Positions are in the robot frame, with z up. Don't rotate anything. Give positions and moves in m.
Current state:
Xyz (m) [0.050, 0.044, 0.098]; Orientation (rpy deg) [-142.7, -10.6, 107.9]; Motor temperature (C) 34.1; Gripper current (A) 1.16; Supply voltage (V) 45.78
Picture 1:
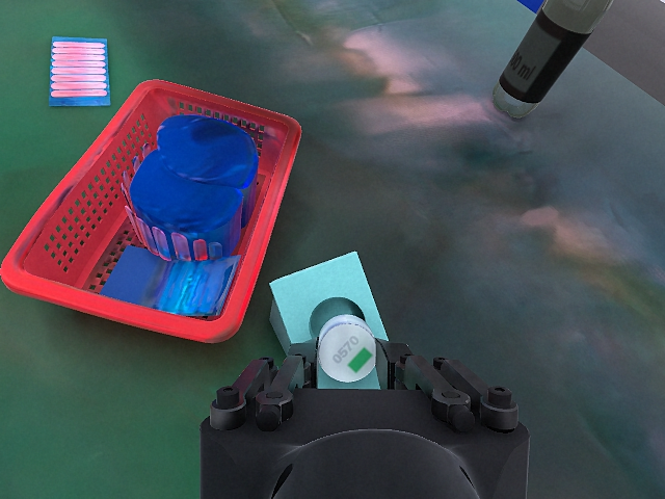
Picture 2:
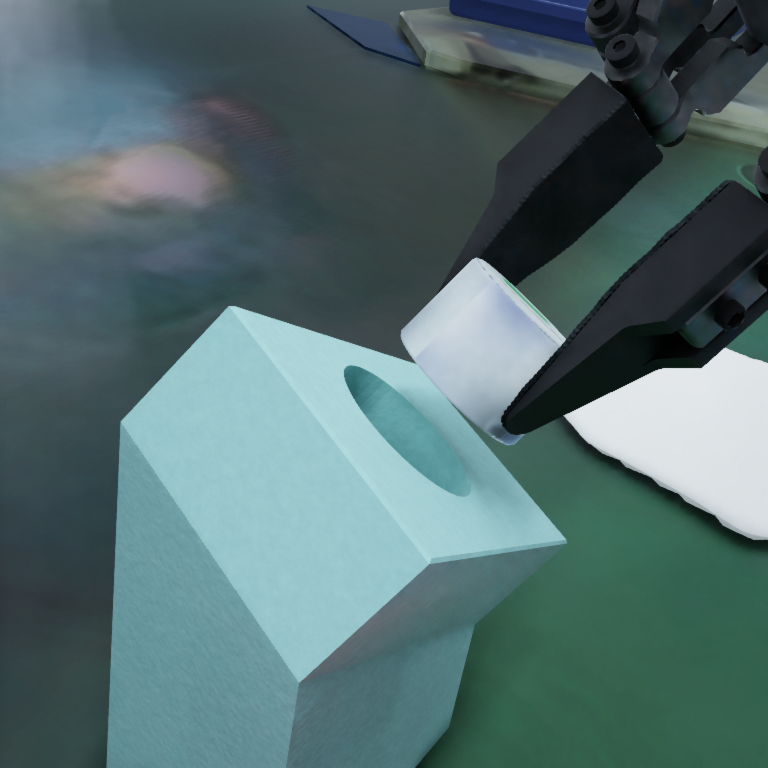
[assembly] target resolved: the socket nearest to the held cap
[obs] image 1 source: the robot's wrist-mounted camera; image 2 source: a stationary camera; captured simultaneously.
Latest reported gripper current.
1.16 A

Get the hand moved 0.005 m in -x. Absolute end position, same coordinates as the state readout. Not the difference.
[0.045, 0.044, 0.098]
